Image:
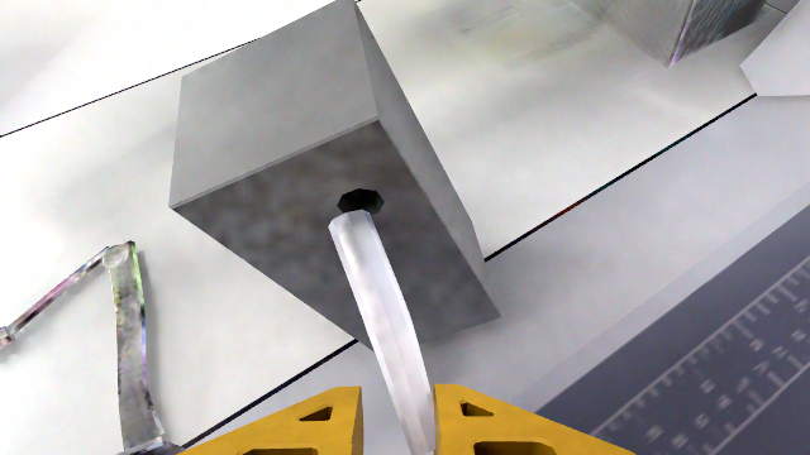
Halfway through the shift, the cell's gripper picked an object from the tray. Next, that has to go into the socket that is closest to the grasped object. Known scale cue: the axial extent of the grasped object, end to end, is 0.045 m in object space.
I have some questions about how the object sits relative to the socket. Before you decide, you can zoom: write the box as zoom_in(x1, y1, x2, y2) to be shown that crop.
zoom_in(190, 150, 450, 410)
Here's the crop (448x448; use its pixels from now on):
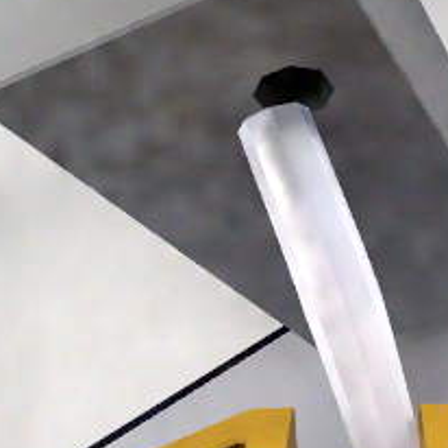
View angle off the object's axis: 70°
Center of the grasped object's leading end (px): (273, 119)
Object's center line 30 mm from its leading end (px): (366, 375)
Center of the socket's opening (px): (294, 92)
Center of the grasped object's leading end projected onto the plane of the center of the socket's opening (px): (270, 96)
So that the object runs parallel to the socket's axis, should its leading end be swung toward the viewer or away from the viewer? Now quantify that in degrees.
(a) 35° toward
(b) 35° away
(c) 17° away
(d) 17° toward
c
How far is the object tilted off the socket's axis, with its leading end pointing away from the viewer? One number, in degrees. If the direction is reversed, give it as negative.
-17
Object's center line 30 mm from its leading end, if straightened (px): (310, 372)
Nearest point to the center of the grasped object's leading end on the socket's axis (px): (297, 115)
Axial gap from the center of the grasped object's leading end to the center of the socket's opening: 3.4 mm
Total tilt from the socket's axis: 20°
